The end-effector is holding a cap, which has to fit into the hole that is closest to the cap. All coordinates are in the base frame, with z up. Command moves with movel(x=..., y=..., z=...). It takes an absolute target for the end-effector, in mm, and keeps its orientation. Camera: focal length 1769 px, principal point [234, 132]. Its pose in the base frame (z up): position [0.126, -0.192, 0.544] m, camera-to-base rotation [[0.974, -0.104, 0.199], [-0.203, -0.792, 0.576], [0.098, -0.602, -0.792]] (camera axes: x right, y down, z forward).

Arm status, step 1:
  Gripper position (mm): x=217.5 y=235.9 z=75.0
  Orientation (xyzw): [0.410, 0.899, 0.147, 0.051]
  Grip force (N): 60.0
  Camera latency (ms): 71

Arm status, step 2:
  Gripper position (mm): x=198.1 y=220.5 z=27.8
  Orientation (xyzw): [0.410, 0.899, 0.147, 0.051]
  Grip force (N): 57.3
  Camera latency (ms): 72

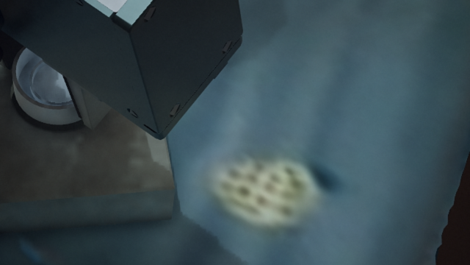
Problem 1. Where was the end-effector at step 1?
x=217.5 y=235.9 z=75.0
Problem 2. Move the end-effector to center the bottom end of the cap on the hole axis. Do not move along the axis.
movel(x=197.5, y=219.9, z=27.8)
